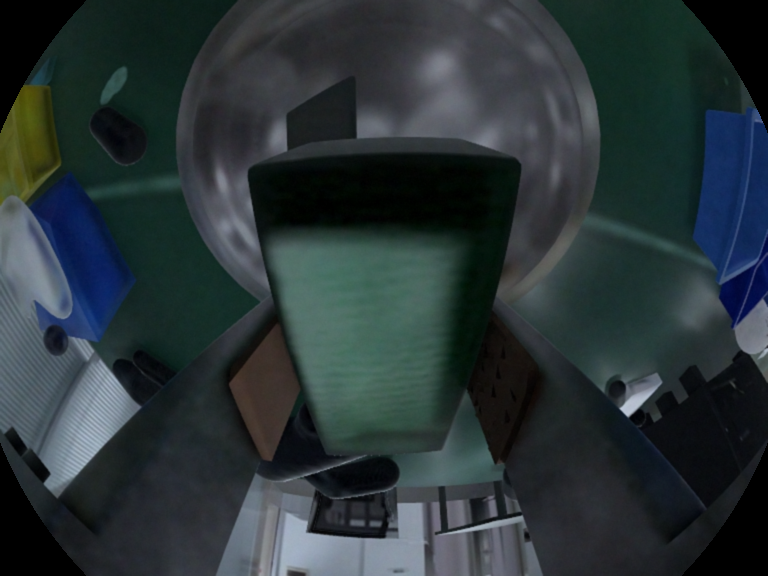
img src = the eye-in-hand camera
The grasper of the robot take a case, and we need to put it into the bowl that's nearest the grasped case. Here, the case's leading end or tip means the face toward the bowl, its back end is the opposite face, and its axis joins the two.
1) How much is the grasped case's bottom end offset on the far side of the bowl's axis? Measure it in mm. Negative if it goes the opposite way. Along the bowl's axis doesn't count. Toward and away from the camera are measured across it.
33
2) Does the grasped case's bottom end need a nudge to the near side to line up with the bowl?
Yes
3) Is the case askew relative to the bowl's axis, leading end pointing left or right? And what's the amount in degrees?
0 deg
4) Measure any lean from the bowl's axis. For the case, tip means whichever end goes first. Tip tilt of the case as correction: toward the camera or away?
As correction, the tip should be tilted 4° toward the camera.
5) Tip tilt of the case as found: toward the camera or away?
As found, the tip is tilted 4° away from the camera.
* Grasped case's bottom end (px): [384, 286]
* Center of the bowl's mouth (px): [387, 175]
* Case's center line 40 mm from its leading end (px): [383, 376]
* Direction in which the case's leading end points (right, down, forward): [0.01, -0.55, 0.83]
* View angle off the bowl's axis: 15 deg
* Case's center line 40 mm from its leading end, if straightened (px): [382, 382]
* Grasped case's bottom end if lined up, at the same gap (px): [387, 198]
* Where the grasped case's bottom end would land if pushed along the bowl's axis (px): [385, 247]
